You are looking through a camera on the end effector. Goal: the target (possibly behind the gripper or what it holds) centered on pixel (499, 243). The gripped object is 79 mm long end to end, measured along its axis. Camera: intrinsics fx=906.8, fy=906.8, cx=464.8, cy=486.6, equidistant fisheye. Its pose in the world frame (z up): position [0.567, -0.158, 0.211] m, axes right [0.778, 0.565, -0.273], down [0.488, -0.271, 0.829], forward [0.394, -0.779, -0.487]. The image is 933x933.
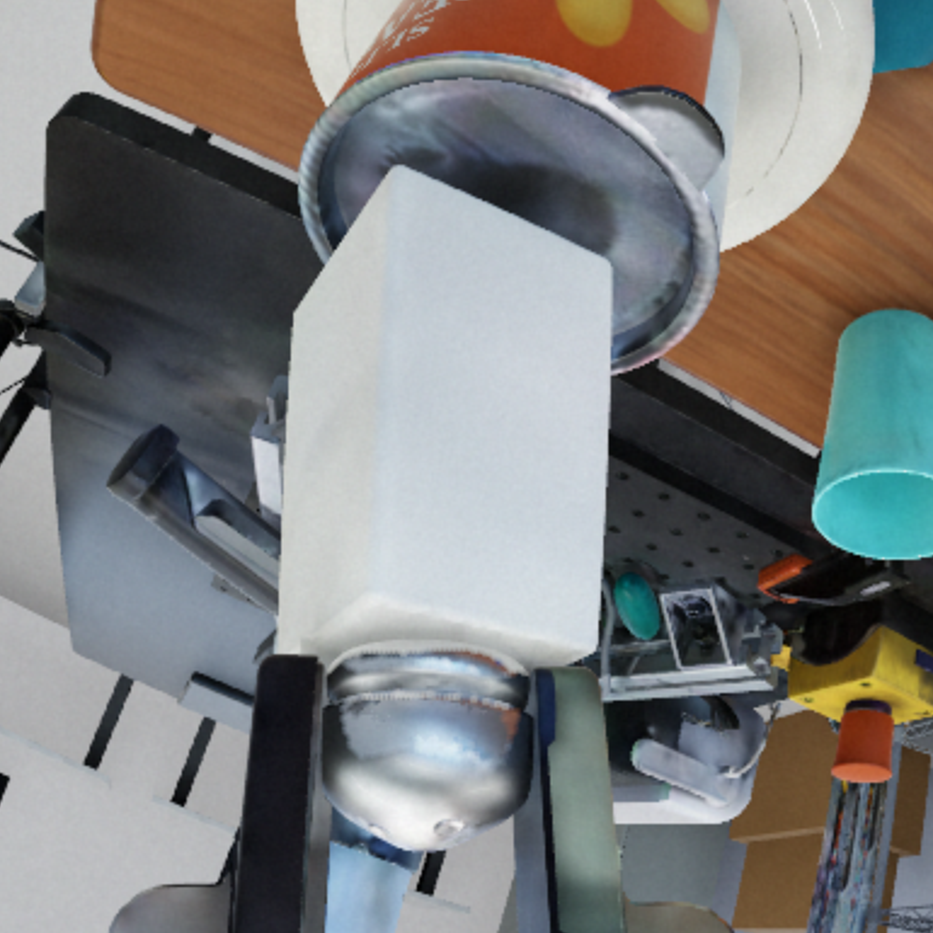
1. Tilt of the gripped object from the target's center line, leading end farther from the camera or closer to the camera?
Farther

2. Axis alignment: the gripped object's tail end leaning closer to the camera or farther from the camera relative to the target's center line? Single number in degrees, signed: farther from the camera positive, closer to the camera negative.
-4

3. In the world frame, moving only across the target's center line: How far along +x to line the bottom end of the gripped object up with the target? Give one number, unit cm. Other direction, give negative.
0.29

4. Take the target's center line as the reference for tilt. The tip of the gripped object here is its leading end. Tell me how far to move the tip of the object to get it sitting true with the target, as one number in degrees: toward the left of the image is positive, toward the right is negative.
-14°

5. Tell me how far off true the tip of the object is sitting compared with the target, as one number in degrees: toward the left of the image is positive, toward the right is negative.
14°

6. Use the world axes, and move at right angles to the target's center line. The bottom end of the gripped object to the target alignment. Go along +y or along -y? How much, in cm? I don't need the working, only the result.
0.62 cm +y

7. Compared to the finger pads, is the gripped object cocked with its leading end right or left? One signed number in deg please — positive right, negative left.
1

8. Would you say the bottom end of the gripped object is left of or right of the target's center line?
Left

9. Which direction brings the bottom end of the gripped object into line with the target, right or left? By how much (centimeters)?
0.50 cm right

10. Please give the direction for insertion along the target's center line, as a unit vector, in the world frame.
[0.00, 0.00, -1.00]

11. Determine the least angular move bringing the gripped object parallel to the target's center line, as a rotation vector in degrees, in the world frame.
[9, -12, 0]

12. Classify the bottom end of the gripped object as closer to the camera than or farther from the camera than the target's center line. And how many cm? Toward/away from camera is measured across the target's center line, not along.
0.47 cm farther

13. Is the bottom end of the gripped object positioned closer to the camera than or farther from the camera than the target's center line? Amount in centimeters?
0.47 cm farther

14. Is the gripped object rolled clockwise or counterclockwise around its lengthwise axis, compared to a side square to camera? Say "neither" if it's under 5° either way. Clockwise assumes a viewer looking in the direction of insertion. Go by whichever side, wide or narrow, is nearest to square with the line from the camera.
Clockwise

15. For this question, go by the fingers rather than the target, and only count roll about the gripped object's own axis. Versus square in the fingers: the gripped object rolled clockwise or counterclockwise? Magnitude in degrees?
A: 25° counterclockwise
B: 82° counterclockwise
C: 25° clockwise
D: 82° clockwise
C

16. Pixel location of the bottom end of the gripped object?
[447, 284]

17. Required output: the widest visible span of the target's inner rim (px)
389

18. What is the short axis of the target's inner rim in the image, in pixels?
272

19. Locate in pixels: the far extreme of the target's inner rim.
[454, 351]

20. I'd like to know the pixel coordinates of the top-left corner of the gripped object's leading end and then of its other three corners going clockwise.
[394, 157], [615, 259], [487, 382], [292, 311]

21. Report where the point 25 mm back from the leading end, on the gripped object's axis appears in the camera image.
[440, 423]

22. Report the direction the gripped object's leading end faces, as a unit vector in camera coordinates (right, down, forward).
[0.02, -0.86, 0.51]

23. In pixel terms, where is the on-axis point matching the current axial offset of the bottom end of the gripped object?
[486, 276]

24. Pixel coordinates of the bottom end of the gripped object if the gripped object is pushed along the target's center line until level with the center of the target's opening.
[460, 251]

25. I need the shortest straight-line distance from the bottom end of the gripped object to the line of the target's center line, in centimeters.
0.68
